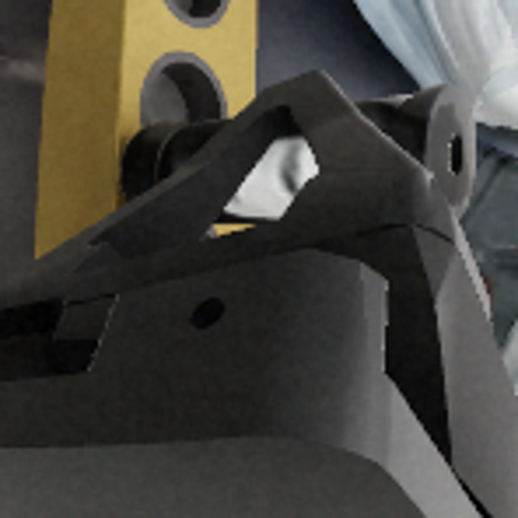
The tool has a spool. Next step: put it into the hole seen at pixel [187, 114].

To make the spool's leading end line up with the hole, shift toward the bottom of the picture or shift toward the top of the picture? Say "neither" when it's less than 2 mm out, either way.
up

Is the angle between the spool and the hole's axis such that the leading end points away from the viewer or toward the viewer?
away

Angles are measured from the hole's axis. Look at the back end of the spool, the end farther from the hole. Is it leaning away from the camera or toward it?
Toward it

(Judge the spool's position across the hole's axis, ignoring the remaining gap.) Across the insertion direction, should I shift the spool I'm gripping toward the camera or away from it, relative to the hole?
I should shift it away from the camera.

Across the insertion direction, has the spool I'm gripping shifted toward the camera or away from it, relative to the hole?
It has shifted toward the camera.
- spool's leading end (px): [160, 175]
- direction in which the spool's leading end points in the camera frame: [-0.74, 0.07, 0.67]
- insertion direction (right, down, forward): [-0.79, 0.07, 0.61]
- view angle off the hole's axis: 49°
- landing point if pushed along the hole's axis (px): [150, 176]
